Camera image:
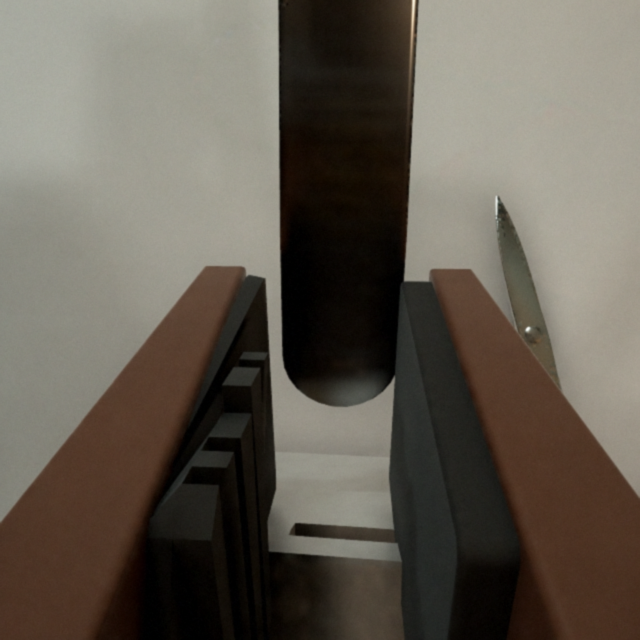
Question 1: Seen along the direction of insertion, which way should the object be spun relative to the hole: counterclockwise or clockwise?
It should be spun clockwise.
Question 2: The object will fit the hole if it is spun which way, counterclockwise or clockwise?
clockwise
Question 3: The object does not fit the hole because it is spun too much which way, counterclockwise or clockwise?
counterclockwise
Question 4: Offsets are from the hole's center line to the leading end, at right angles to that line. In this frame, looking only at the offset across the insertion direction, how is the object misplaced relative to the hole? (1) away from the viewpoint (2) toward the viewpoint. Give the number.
1
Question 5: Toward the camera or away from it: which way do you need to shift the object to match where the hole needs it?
Toward
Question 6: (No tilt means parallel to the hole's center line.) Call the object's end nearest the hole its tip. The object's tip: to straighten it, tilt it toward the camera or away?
Toward, by 23.4°.
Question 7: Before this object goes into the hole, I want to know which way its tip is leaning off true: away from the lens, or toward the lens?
Away from the lens
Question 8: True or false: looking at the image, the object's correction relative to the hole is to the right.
True
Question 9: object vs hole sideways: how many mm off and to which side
2 mm, left
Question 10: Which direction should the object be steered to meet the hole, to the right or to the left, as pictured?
It should be steered to the right.
